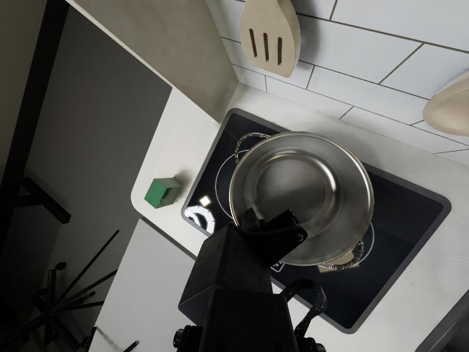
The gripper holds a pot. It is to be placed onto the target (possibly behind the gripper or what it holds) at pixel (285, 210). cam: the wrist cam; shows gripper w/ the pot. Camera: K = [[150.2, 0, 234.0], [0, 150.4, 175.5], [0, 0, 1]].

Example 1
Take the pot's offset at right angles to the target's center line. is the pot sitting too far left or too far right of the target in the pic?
too far right
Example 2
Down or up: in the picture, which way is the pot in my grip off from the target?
up
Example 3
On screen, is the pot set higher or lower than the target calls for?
higher
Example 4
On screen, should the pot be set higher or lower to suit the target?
lower
